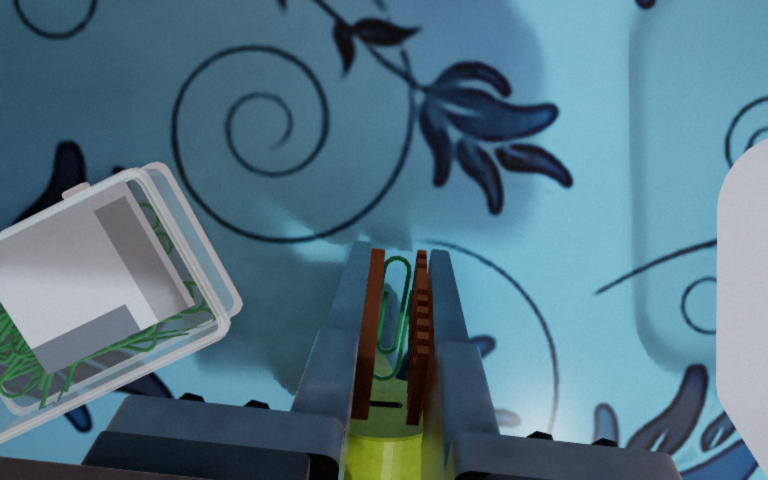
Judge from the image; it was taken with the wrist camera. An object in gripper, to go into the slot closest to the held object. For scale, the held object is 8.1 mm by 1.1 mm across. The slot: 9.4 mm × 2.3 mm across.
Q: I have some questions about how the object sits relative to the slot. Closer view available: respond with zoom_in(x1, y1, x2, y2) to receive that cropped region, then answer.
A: zoom_in(310, 250, 500, 440)
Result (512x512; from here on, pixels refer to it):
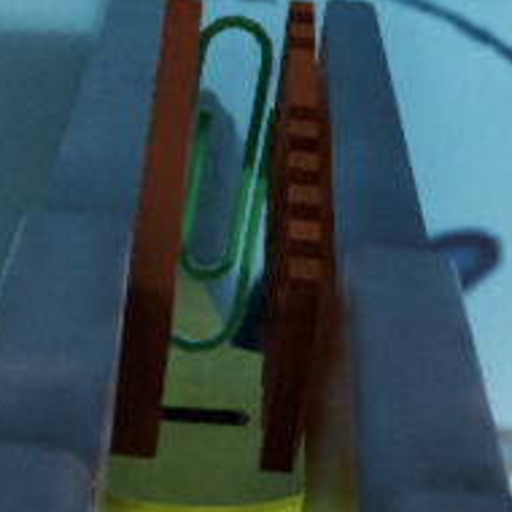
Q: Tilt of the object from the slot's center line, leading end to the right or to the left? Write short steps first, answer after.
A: Leading end at (187, 352)
20 mm back along its center line: (229, 126)
If it were straight, that would be at (207, 127)
The difference has a component of 21.4 px to the right
At about 12.09 px/mm, that's 21.4 / 12.09 = 1.8 mm
Its rear end leans asin(1.8 / 20) = 5° that way, so its leading end points to the left
Answer: Left
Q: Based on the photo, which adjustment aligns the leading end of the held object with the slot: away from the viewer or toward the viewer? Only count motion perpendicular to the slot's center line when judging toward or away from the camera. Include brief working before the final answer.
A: Leading end at (187, 352), slot at (182, 414)
Gap along the axis ≈ 1.5 mm
Pushed straight in, it lands at (186, 369)
Its miss has a component of 45.2 px away from the viewer
Scale that way ≈ 5.42 px/mm
Offset = 45.2 / 5.42 = 8.3 mm
Answer: Toward
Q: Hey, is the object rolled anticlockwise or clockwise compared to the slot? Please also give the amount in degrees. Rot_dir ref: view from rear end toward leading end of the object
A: Clockwise, 2°
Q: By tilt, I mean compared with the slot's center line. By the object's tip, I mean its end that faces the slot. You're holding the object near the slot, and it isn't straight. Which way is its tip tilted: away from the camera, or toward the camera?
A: toward
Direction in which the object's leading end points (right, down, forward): [-0.17, 0.97, 0.15]
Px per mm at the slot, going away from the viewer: 5.7
